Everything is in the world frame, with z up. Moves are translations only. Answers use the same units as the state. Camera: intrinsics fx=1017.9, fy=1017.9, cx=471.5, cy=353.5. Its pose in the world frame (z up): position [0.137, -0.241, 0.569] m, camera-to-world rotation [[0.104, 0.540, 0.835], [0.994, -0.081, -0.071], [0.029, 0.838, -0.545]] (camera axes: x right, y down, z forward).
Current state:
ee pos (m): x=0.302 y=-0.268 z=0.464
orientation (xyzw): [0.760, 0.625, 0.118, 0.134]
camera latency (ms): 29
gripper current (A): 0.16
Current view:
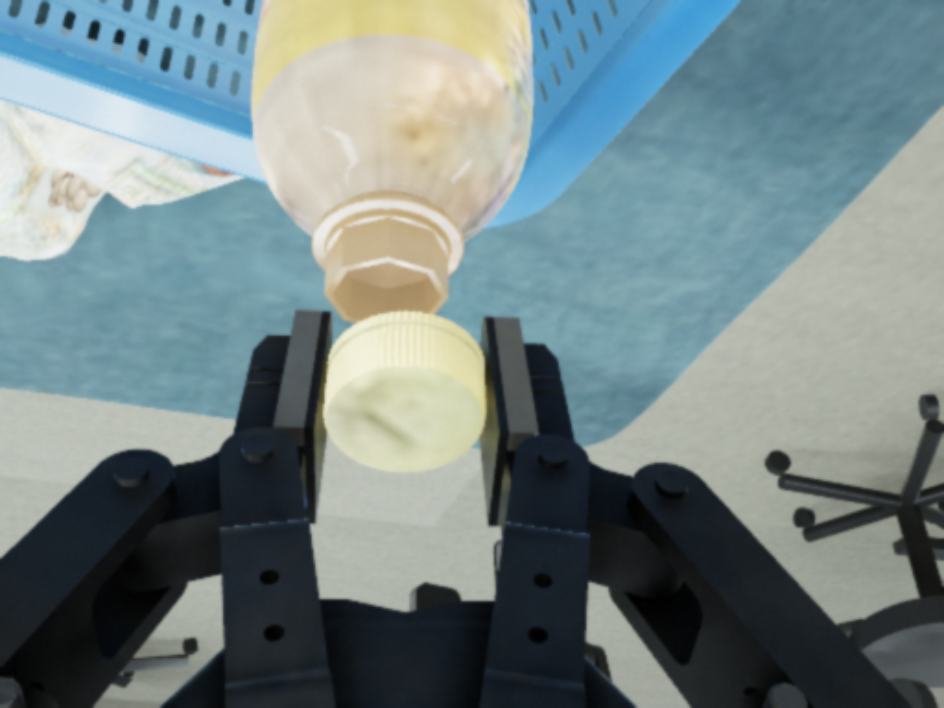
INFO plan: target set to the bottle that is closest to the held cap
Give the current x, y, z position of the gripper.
x=0.302 y=-0.268 z=0.464
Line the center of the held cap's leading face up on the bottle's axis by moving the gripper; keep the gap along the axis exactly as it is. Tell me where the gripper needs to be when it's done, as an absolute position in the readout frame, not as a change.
x=0.303 y=-0.272 z=0.464
